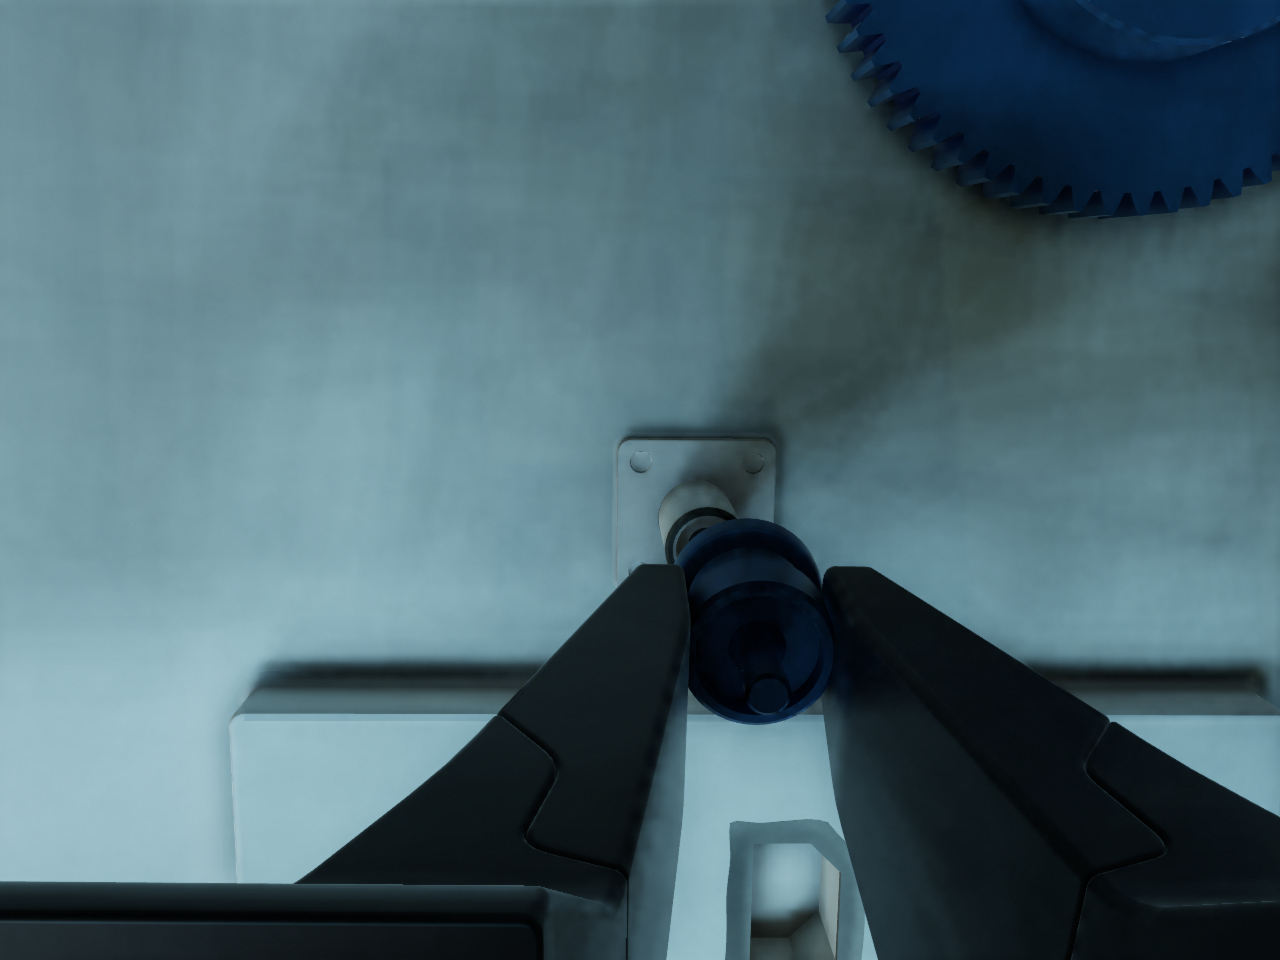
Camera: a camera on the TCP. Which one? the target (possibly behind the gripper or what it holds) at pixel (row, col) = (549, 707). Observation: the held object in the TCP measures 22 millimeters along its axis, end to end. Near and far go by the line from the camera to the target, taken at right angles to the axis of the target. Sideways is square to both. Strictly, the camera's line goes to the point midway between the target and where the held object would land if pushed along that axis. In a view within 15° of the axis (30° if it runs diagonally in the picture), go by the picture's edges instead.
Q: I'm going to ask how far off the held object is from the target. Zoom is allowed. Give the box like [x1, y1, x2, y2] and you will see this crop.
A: [610, 420, 900, 710]
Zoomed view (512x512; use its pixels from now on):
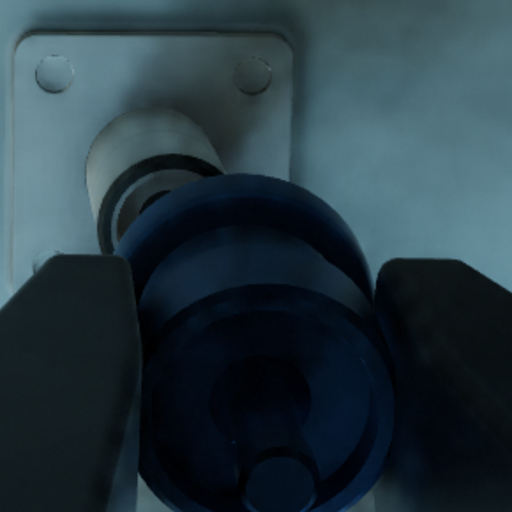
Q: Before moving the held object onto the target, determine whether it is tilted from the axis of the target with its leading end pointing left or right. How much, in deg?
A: 4 deg right
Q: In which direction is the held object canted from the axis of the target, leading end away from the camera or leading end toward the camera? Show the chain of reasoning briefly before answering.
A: If it were straight, the held object would be seen about 17° from end-on
It's seen about 23° from end-on
Its tail end leans 23 - 17 = 6° away from the camera, so its leading end points toward the camera
Final answer: Toward
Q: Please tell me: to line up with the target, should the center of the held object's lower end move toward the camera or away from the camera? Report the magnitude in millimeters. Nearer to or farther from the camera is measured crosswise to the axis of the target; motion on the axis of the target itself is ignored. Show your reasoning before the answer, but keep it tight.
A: Leading end at (236, 296), target at (172, 229)
Gap along the axis ≈ 2.3 mm
Pushed straight on, it lands at (231, 285)
Its miss has a component of 74.5 px away from the camera
Scale that way ≈ 17.26 px/mm
Offset = 74.5 / 17.26 = 4.3 mm
Final answer: 4.3 mm toward
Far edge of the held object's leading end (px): (282, 409)
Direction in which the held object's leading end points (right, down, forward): [-0.01, -0.30, 0.95]
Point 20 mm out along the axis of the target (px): (210, 330)
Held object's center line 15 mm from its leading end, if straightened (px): (272, 380)
